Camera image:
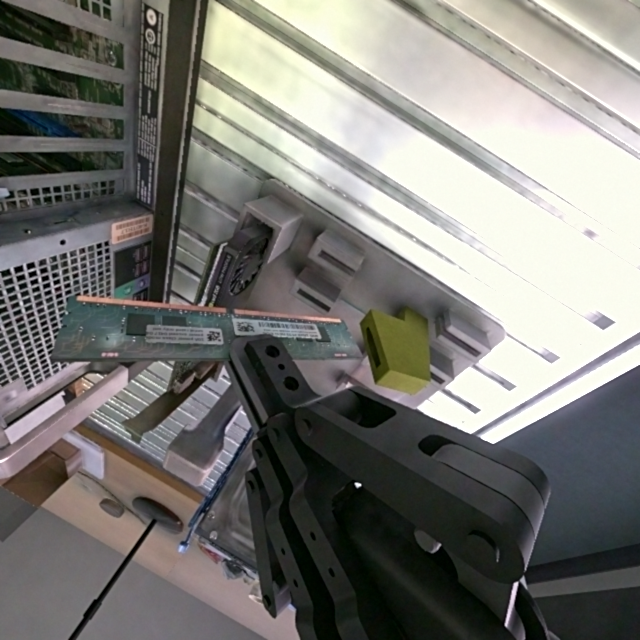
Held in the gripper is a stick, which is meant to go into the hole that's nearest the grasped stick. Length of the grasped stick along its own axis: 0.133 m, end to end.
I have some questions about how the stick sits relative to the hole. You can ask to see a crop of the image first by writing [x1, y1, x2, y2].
[90, 180, 410, 500]
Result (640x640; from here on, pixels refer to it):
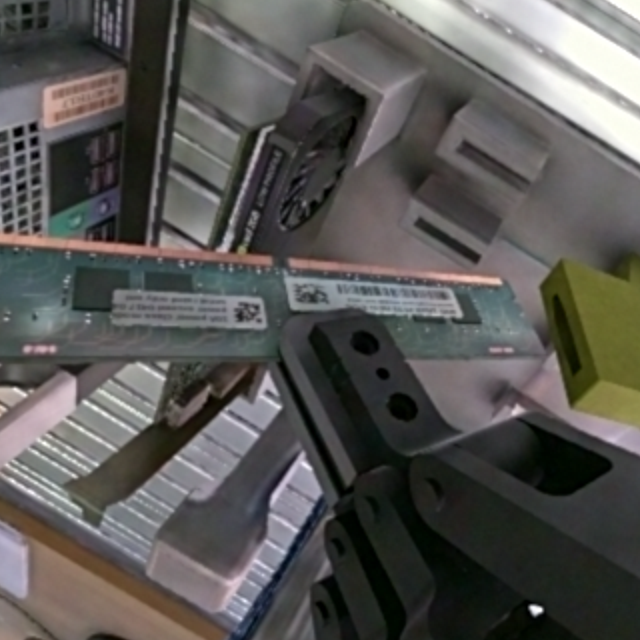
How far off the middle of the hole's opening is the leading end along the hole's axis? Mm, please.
15 mm
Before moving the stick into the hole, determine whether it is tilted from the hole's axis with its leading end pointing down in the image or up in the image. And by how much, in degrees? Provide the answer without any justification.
11.8 degrees up
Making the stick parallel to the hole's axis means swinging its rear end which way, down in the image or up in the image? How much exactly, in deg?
11.8 degrees up
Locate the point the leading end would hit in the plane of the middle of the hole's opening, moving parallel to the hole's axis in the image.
(565, 330)
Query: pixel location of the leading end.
(525, 317)
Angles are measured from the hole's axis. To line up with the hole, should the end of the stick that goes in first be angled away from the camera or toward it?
toward
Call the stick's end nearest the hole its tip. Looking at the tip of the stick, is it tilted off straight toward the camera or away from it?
Away
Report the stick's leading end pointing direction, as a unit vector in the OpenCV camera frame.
[0.83, 0.07, 0.55]
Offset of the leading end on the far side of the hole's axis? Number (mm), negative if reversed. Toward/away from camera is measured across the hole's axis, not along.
0
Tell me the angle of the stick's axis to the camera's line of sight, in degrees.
49.6
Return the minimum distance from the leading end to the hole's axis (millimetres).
1
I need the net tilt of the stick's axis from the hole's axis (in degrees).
17.8
